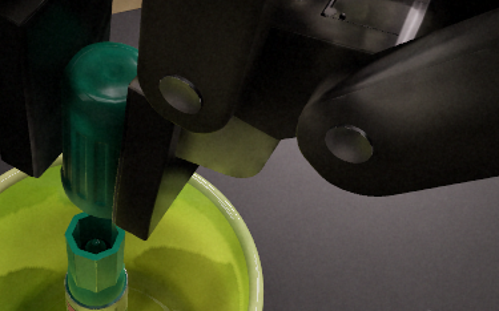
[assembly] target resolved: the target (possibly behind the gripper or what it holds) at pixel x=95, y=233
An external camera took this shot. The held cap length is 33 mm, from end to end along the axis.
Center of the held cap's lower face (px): [109, 179]
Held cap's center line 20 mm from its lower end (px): [111, 122]
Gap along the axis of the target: 25 mm
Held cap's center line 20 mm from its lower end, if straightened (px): [110, 120]
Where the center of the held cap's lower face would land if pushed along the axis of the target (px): [108, 232]
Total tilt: 0.8°
